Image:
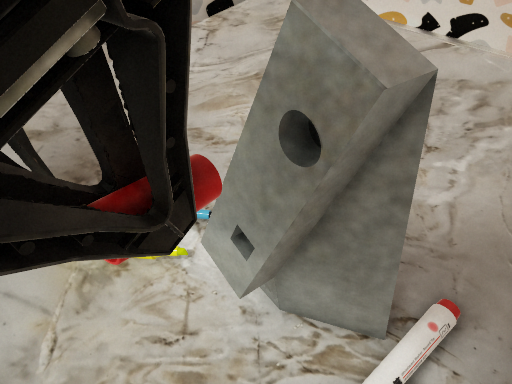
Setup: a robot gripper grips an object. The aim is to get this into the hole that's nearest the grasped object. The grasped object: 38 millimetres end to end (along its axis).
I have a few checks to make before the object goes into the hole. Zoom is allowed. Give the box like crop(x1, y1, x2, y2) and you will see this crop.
crop(80, 30, 360, 310)
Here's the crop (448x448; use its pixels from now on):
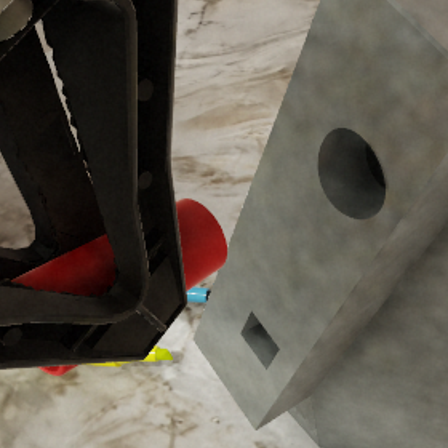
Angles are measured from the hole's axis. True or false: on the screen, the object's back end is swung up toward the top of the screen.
False
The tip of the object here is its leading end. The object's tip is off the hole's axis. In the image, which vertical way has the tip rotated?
Up
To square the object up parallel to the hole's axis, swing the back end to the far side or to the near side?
Far side
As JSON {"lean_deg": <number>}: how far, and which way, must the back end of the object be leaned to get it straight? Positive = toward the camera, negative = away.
{"lean_deg": -8}
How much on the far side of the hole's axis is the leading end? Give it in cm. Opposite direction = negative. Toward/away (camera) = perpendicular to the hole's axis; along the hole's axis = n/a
+0.35
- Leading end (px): (199, 234)
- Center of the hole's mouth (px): (349, 175)
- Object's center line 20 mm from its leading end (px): (117, 282)
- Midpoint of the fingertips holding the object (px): (120, 301)
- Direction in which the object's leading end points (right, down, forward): [0.64, -0.44, 0.63]
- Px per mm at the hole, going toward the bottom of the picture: 4.5
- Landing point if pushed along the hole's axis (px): (339, 176)
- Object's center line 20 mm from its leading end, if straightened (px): (106, 273)
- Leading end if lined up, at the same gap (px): (208, 234)
